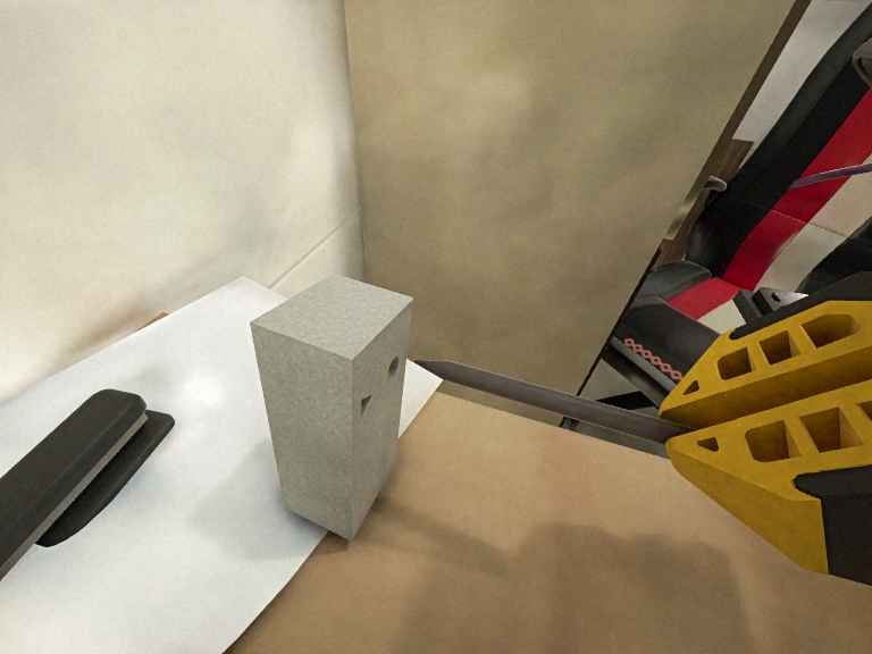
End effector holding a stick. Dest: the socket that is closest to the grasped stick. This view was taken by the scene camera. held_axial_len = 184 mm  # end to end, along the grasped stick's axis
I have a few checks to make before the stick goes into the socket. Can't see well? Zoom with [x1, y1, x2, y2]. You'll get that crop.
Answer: [360, 290, 480, 410]
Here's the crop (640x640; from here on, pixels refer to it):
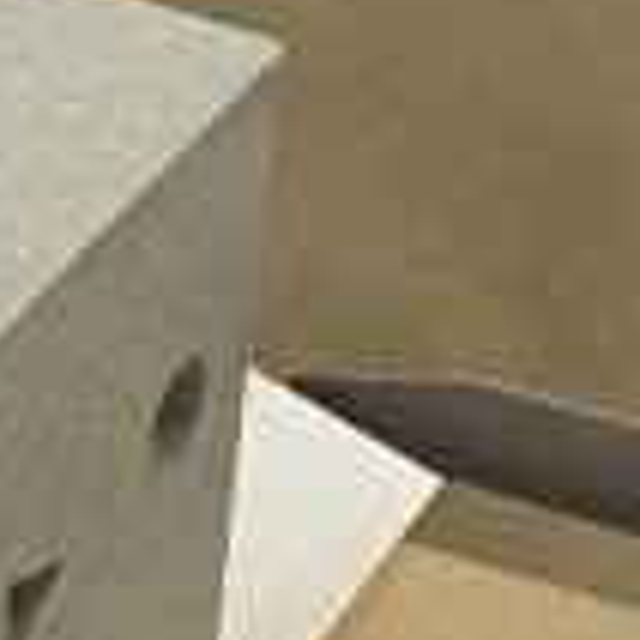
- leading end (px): [286, 381]
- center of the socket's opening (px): [177, 417]
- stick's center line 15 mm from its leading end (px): [467, 433]
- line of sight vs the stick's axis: 73°
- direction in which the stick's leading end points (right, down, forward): [-0.94, -0.24, 0.26]
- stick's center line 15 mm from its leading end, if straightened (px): [465, 443]
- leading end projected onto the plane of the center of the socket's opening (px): [216, 356]

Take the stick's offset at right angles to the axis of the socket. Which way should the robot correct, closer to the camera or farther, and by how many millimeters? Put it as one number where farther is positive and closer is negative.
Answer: -4.1 mm

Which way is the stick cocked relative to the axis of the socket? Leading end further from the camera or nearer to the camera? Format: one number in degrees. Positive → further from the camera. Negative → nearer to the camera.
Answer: 2

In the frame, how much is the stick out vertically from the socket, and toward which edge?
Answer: 5.4 mm, toward the top edge

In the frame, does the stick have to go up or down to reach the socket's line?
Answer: It has to go down in the frame.

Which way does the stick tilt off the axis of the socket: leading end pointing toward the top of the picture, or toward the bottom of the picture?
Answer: down

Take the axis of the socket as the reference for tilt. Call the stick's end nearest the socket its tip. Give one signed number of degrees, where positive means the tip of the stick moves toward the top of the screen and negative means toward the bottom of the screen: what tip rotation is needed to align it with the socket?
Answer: 3
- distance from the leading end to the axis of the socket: 6.8 mm
